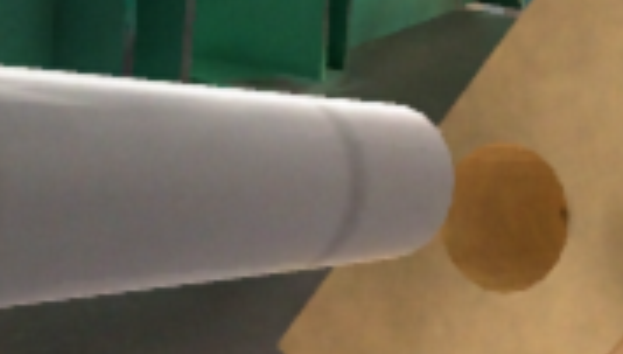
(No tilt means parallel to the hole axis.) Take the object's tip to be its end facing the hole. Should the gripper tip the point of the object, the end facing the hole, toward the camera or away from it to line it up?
Toward the camera
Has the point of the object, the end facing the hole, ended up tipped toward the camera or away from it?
Away from it
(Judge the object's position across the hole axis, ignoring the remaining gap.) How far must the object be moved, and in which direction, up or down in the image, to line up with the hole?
3.0 mm down
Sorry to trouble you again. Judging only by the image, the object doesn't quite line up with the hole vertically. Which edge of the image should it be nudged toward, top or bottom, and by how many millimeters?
Bottom, 3.0 mm
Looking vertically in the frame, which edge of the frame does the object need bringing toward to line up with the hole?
The bottom edge
